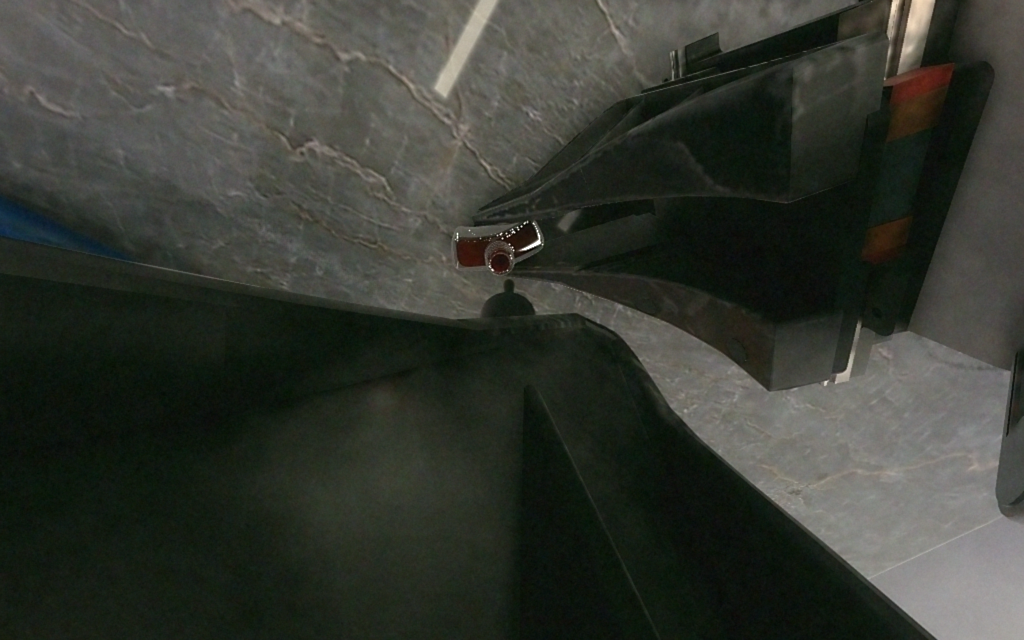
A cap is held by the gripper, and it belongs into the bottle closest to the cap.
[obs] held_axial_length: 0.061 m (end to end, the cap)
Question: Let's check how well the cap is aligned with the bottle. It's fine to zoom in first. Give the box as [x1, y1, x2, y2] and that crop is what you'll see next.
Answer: [450, 220, 550, 320]
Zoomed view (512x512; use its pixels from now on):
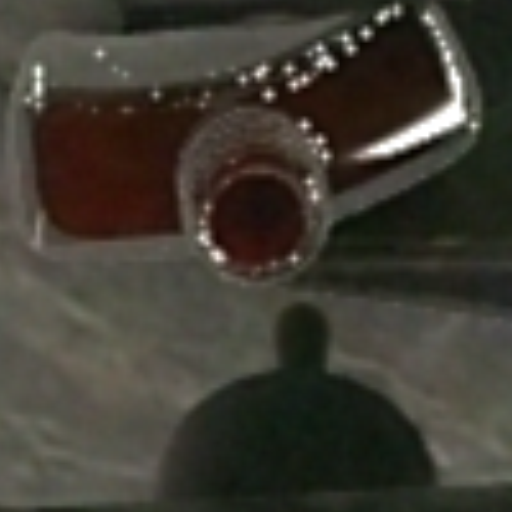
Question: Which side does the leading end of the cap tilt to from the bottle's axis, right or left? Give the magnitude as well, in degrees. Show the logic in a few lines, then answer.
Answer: Leading end at (301, 322)
20 mm back along its center line: (296, 457)
If it were straight, that would be at (330, 459)
The difference has a component of 33.6 px left
At about 17.92 px/mm, that's 33.6 / 17.92 = 1.9 mm
Its back end leans asin(1.9 / 20) = 5° that way, so its leading end points right
Final answer: 5° right
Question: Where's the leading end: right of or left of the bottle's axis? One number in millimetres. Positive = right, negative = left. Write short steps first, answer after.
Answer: Leading end at (301, 322), bottle at (257, 220)
Gap along the axis ≈ 21.0 mm
Pushed straight in, it lands at (279, 218)
Its miss has a component of 22.0 px right
Scale that way ≈ 12.91 px/mm
Offset = 22.0 / 12.91 = 1.7 mm
Final answer: 1.7
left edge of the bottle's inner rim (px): (210, 229)
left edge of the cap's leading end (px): (272, 327)
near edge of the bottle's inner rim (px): (248, 175)
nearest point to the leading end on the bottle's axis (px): (275, 324)
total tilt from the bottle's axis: 6°
